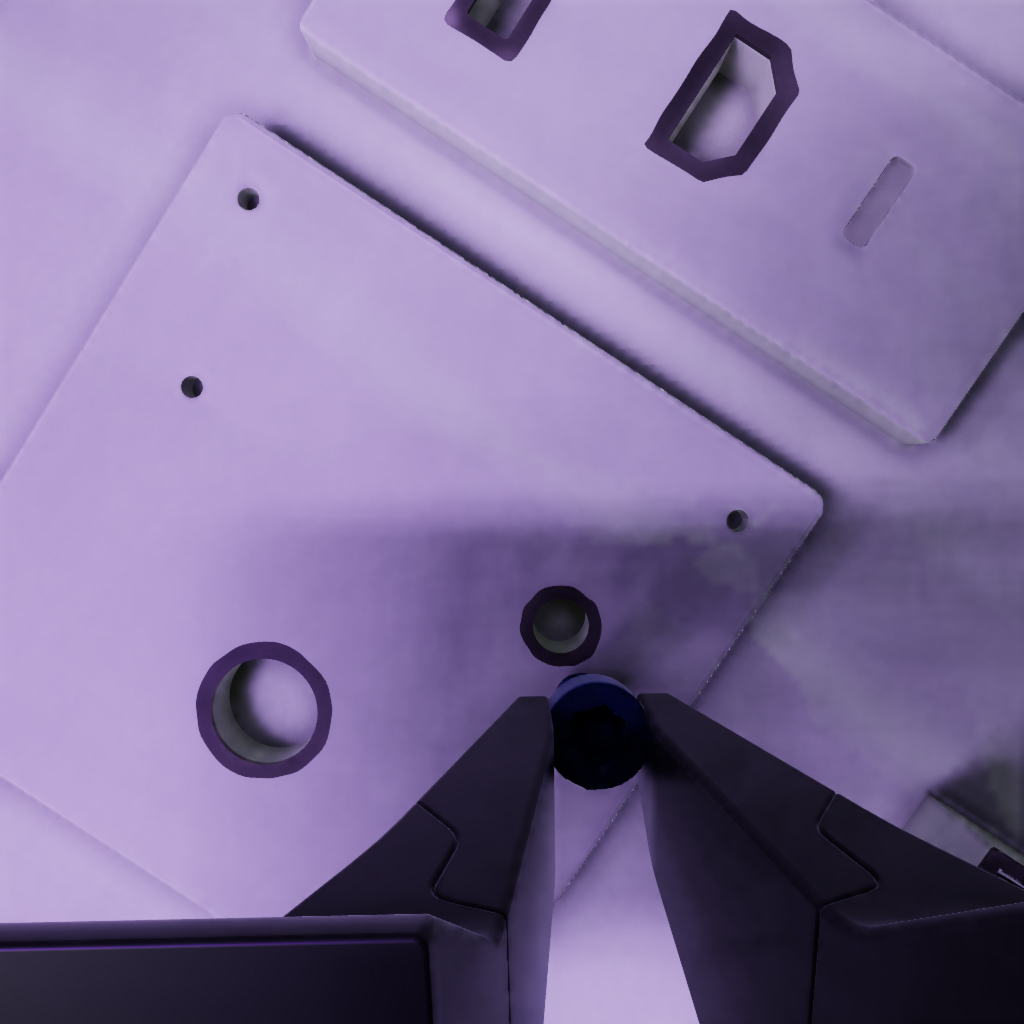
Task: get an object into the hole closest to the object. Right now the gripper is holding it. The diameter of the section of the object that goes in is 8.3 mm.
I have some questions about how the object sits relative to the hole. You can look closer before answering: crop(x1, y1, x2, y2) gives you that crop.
crop(420, 490, 770, 840)
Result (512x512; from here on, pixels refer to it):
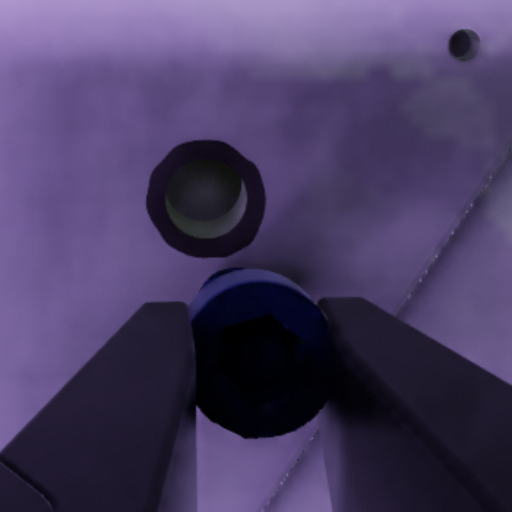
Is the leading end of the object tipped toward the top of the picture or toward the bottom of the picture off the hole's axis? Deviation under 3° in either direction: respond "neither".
Down
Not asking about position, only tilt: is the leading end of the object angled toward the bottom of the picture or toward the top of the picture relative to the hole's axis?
Down
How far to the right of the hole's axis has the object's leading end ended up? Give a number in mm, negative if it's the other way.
3.0
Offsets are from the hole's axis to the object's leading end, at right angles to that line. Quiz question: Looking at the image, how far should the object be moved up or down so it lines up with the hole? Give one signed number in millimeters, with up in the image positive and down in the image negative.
+11.1 mm
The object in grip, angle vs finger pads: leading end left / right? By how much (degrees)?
0.1° left
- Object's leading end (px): (234, 306)
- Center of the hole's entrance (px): (206, 199)
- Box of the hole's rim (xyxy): [165, 159, 247, 240]
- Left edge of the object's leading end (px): (195, 306)
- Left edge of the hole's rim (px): (164, 199)
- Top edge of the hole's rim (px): (206, 158)
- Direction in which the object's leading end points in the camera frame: [0.01, 0.07, 1.00]
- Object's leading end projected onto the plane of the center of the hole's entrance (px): (233, 301)
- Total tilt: 7.4°
